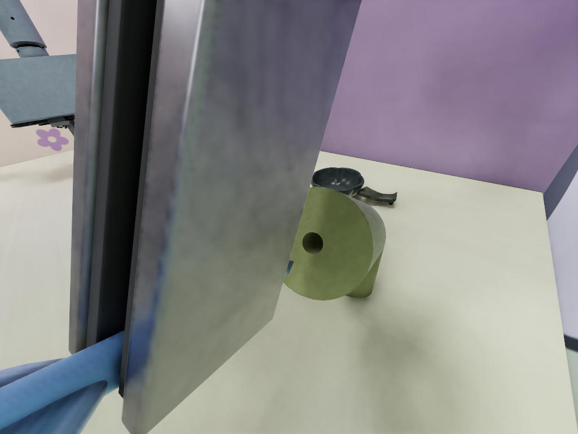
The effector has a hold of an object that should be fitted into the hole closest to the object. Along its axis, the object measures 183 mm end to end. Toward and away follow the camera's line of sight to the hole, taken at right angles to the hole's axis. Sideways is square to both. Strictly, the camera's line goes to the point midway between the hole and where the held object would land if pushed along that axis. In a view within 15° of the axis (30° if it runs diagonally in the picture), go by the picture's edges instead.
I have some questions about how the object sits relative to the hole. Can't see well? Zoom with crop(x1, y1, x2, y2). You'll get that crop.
crop(260, 200, 360, 300)
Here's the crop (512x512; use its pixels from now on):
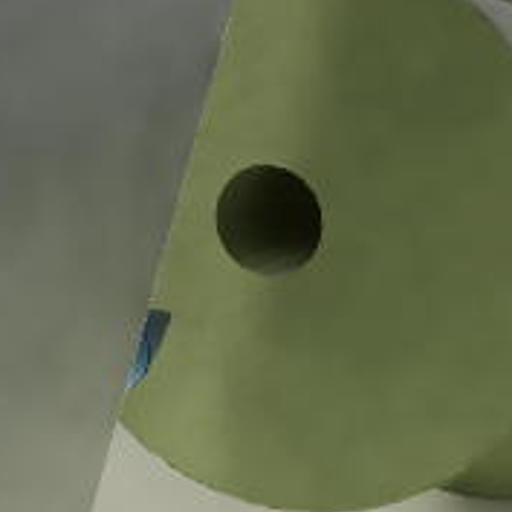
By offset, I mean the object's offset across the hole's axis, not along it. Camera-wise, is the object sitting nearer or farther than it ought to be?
farther
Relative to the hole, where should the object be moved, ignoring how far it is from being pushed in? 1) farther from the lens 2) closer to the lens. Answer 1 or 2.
2
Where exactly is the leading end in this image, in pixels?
[168, 314]
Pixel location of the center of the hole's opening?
[267, 220]
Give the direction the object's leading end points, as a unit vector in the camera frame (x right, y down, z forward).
[0.44, -0.05, 0.89]
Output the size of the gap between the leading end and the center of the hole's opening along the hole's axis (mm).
7
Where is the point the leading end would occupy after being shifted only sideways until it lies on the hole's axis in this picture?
[231, 229]
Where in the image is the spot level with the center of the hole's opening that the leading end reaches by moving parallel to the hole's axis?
[208, 299]
